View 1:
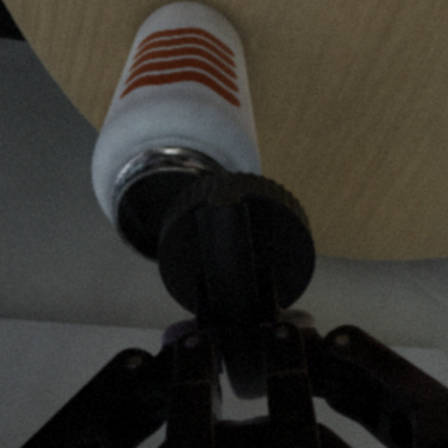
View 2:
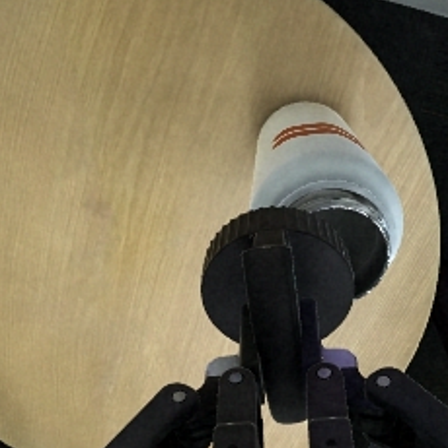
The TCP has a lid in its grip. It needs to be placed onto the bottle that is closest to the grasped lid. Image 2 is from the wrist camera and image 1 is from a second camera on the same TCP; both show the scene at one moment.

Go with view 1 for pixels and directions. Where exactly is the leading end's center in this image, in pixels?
(236,240)
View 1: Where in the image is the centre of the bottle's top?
(174,221)
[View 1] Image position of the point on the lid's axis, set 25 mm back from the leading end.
(237,270)
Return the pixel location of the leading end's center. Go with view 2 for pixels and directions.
(276,270)
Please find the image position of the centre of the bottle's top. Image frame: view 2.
(334,258)
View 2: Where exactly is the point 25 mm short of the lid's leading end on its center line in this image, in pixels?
(278,303)
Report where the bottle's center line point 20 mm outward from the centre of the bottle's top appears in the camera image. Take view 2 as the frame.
(339,277)
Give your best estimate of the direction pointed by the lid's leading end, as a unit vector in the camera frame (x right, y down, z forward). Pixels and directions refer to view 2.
[-0.06, -0.52, 0.86]
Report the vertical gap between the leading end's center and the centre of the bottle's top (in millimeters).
15
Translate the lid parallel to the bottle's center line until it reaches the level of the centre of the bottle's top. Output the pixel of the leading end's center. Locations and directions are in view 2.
(276,256)
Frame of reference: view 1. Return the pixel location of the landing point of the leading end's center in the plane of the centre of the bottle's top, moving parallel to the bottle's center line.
(234,221)
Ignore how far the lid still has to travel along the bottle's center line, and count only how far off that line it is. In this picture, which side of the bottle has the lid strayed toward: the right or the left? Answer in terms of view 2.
It has strayed toward the left.
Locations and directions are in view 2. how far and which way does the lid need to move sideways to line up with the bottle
29 mm right
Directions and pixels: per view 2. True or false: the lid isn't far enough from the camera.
True
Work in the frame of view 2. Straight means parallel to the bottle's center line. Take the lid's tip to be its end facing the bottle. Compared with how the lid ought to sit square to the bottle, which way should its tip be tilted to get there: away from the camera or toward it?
Away from the camera
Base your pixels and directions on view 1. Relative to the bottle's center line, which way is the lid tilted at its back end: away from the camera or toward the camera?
Toward
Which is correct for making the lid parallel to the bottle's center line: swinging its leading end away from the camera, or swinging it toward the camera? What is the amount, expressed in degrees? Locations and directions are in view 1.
6 deg toward
